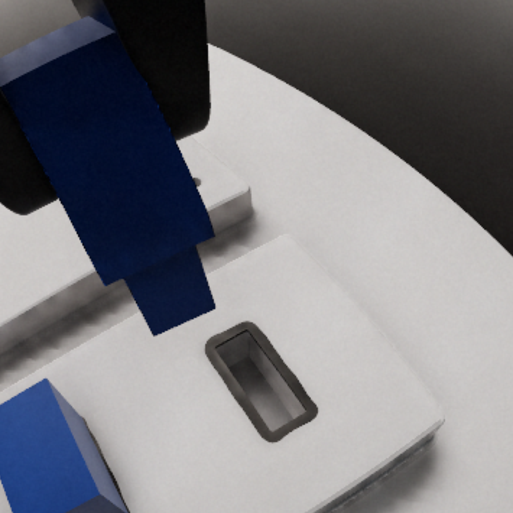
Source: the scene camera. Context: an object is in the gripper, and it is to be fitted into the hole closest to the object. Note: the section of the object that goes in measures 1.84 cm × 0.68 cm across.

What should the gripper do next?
Tilt the object's top 5° to the right and 6° toward the viewer, pivoting on its lower end. Roll it 8° anticlockwise, as seen from its top. Move the object 11 mm to the right and 2 mm away from the viewer. Then push it straight in.

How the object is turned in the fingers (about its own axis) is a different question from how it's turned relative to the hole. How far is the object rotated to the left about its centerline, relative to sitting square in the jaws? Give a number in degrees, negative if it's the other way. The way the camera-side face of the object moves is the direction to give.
-1

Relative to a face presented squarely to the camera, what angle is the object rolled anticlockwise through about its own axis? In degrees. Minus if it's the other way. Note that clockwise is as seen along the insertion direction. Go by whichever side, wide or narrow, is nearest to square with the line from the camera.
3

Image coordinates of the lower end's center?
(156, 266)

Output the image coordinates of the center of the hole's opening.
(259, 377)

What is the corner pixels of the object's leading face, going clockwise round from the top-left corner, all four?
(108, 234), (157, 211), (216, 308), (153, 337)

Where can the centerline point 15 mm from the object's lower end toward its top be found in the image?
(104, 154)

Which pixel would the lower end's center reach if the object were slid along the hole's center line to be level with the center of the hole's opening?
(197, 399)

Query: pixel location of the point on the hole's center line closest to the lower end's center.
(252, 233)

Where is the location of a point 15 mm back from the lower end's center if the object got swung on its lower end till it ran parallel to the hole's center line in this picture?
(119, 159)
